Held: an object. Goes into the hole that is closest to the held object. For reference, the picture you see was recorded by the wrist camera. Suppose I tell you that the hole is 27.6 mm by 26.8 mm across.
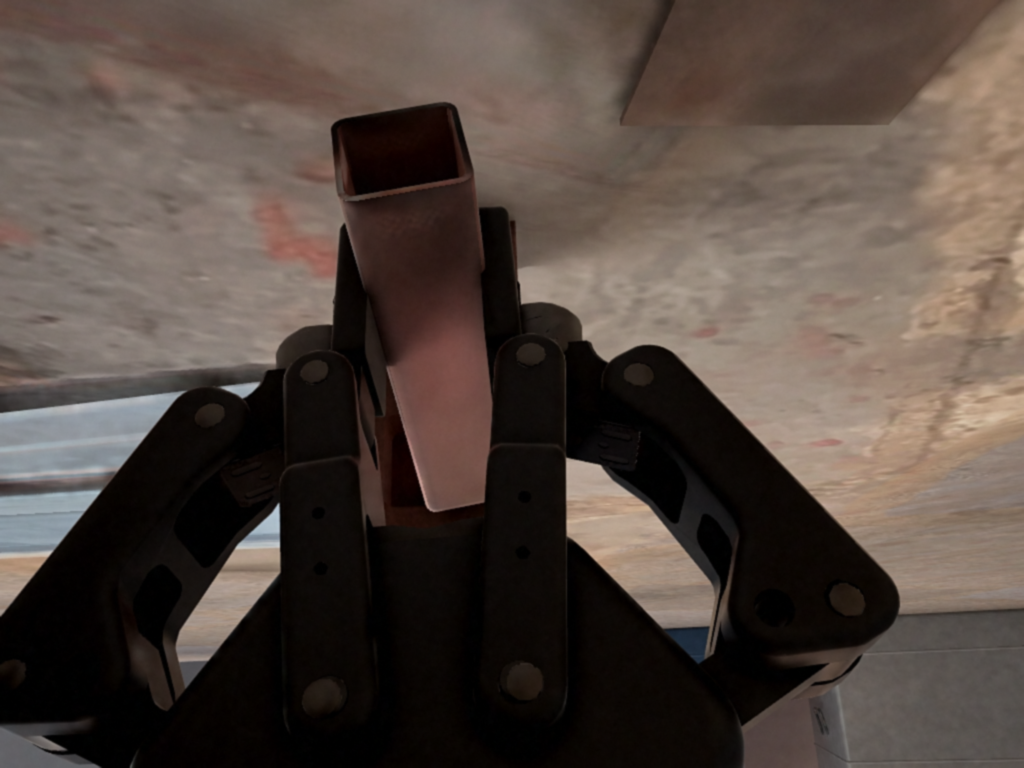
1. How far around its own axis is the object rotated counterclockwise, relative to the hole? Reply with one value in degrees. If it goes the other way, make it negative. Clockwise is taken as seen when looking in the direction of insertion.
10
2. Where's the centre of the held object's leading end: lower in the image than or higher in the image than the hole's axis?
Lower
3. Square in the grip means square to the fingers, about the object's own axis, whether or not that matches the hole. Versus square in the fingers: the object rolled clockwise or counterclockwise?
Counterclockwise
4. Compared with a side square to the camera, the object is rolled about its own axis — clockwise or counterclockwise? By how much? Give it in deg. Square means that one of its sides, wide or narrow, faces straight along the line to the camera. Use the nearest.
1 degree clockwise
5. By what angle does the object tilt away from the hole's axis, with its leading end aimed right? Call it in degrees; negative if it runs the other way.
4
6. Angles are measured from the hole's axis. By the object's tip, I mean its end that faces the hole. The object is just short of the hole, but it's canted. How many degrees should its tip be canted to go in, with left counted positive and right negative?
+4°
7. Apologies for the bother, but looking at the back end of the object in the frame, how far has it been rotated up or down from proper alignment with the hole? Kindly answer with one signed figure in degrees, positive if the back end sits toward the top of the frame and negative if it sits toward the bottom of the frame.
+18°
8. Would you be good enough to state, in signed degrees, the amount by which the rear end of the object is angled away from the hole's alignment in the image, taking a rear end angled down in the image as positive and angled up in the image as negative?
-18°
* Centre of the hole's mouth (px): [430, 458]
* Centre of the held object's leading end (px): [463, 467]
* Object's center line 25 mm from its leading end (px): [453, 415]
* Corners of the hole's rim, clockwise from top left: [384, 414], [475, 411], [477, 504], [382, 507]
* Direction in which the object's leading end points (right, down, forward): [0.06, 0.61, 0.79]
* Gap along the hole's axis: 4.8 mm
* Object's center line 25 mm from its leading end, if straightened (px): [459, 443]
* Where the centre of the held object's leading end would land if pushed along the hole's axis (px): [464, 471]
